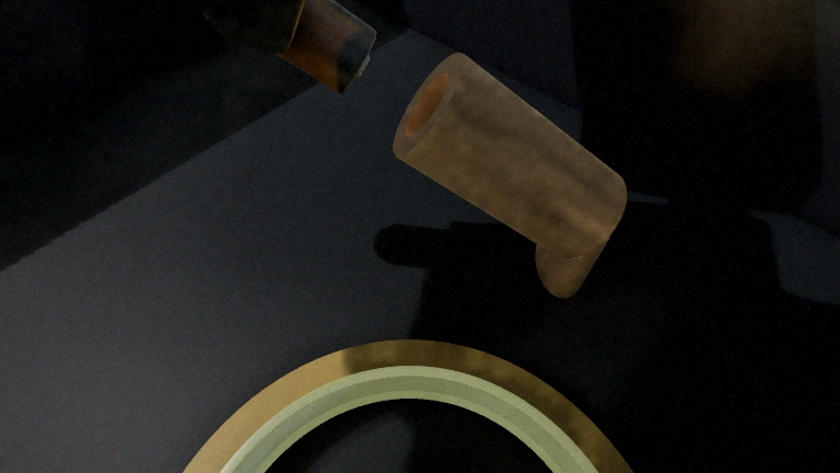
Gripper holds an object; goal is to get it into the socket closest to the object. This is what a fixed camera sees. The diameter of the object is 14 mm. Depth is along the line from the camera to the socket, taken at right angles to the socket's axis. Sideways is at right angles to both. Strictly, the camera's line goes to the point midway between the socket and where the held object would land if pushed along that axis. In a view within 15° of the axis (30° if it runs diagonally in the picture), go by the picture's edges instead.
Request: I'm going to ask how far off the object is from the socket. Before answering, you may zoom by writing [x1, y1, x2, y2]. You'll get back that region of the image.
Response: [210, 0, 460, 250]
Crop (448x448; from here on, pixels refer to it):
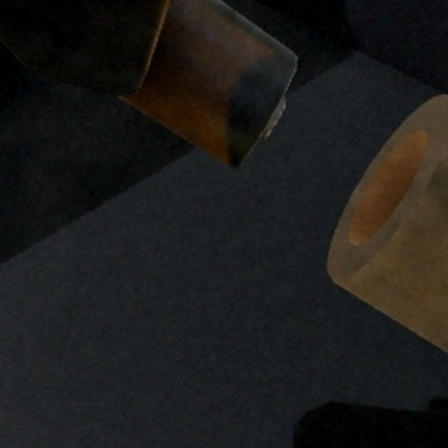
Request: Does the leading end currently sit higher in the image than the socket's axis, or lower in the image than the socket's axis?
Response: Lower
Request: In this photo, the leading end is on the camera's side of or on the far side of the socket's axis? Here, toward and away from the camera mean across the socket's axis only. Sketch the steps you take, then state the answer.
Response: Leading end at [275, 120], socket at [386, 188]
Gap along the axis ≈ 14.4 mm
Pushed straight in, it lands at [379, 192]
Its miss has a component of 3.6 px away from the camera
Scale that way ≈ 2.37 px/mm
Offset = 3.6 / 2.37 = 1.5 mm
Answer: Far side
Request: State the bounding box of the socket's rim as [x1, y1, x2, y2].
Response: [349, 130, 426, 244]
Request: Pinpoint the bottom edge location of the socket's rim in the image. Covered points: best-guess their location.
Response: [351, 243]
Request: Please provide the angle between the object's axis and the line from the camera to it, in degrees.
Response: 84
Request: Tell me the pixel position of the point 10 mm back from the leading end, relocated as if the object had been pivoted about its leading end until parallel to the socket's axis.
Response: [195, 65]
